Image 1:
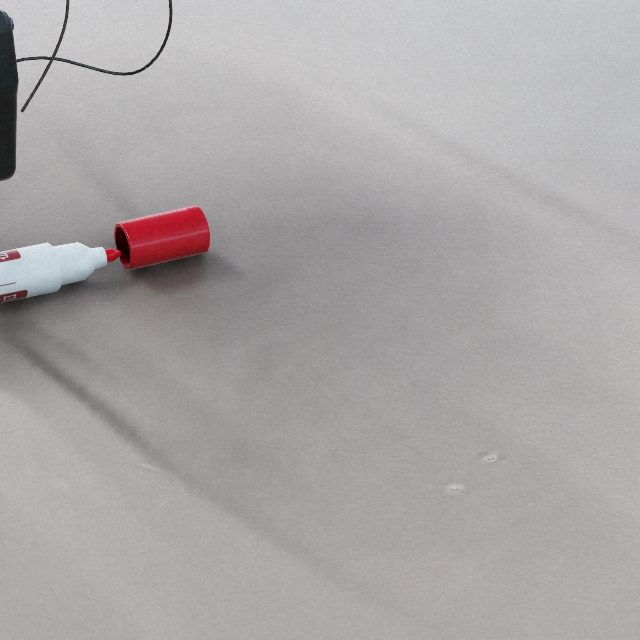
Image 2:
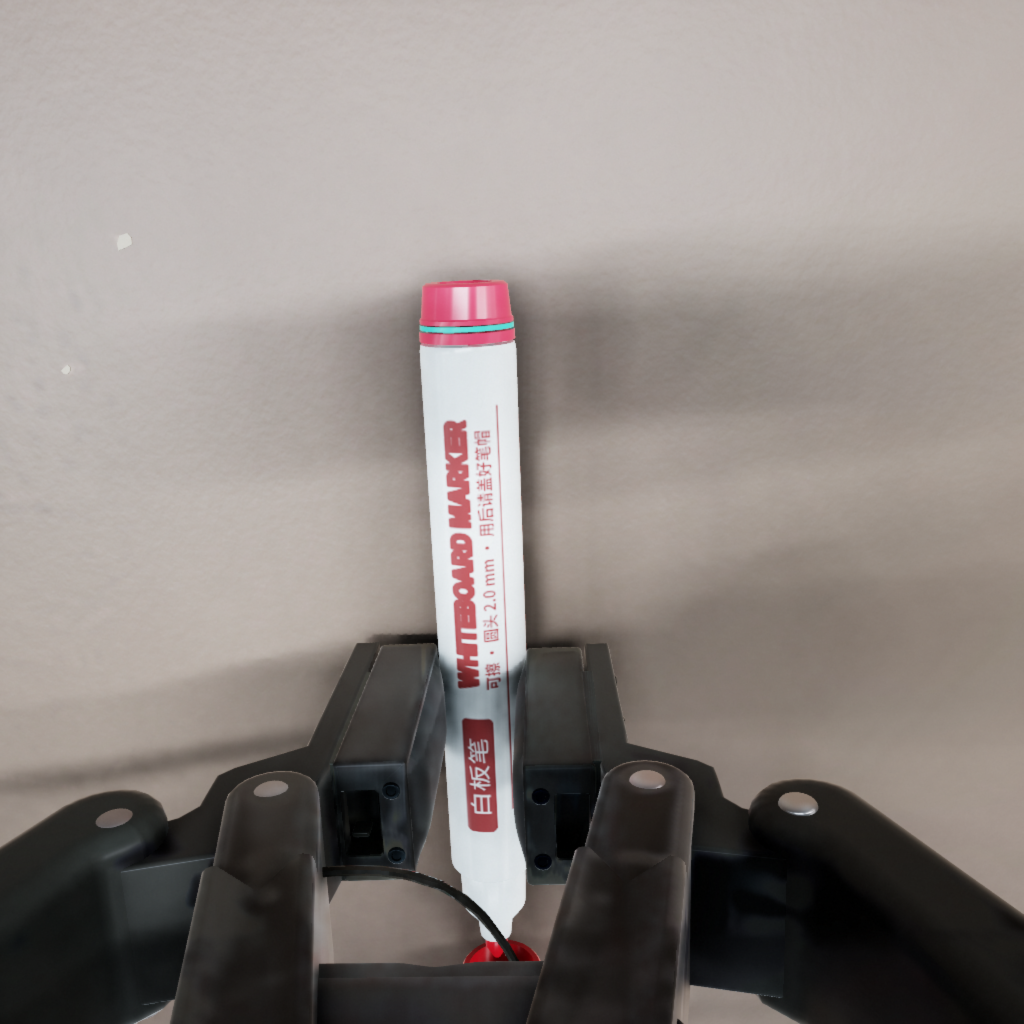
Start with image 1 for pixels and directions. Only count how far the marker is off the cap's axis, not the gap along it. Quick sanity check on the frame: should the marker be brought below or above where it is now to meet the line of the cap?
Above
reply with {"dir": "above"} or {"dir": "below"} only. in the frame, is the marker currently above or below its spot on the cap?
{"dir": "below"}
